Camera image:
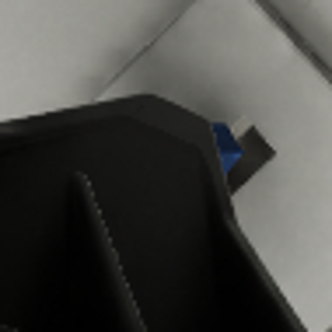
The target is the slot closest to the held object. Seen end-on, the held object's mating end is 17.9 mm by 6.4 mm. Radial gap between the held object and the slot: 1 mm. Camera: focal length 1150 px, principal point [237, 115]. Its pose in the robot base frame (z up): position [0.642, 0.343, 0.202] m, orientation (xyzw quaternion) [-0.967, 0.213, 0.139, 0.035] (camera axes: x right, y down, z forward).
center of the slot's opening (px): [217, 174]
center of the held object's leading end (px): [206, 173]
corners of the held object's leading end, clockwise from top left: [225, 123], [244, 151], [188, 221], [171, 193]
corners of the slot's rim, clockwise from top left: [160, 195], [244, 115], [277, 152], [191, 232]
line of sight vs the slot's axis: 18°
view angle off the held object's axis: 46°
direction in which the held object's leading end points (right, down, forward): [0.70, 0.02, 0.71]
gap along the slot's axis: 5.0 mm
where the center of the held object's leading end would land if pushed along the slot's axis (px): [215, 172]
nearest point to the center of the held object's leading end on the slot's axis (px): [208, 175]
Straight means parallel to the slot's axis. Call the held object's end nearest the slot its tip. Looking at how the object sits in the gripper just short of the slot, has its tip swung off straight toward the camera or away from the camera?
Its tip has swung 28° toward the camera.
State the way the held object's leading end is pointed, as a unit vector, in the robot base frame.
[0.42, -0.21, -0.88]
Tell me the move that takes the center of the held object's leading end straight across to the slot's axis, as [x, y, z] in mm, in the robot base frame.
[0.2, -0.5, 0.0]
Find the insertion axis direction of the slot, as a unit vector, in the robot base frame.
[0.00, 0.00, -1.00]
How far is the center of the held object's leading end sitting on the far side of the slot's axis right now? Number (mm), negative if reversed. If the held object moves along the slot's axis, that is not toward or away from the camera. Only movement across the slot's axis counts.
+0.3
